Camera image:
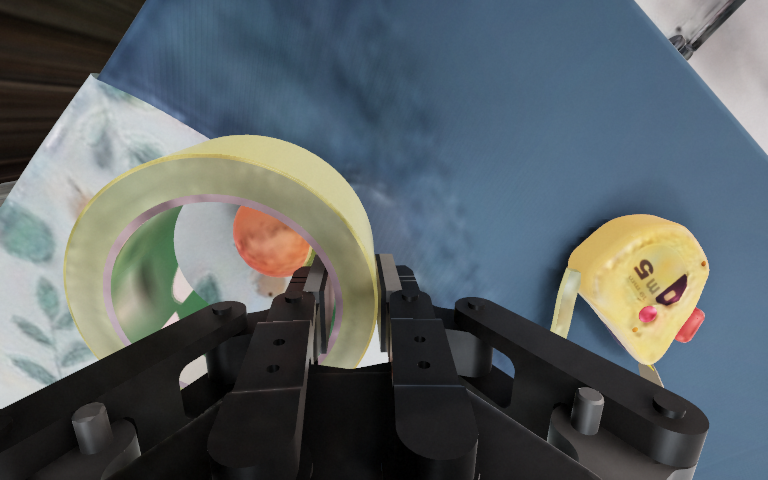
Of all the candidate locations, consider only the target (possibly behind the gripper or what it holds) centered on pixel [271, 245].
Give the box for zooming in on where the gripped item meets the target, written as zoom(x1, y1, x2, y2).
zoom(60, 20, 450, 410)
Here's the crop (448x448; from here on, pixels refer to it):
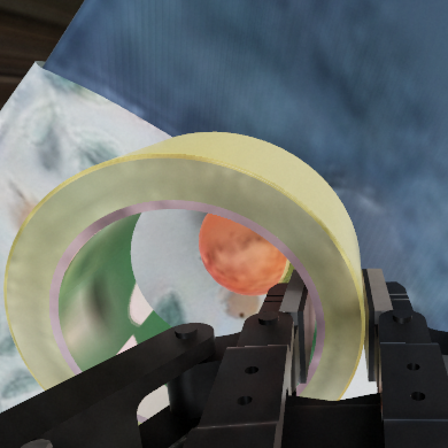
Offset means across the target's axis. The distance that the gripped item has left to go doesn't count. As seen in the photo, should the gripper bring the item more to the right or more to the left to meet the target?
It should bring it more to the right.
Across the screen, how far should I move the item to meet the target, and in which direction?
4 mm to the right
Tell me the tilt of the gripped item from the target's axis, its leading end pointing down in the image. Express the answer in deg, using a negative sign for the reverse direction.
-4
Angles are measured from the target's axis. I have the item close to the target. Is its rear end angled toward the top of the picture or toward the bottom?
Bottom
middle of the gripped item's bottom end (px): [228, 266]
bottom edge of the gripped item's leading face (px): [242, 376]
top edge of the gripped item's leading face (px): [212, 131]
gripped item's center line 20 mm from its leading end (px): [215, 289]
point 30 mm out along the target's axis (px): [224, 285]
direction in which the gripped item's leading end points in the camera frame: [-0.06, -0.37, 0.93]
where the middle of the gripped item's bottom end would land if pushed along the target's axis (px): [234, 259]
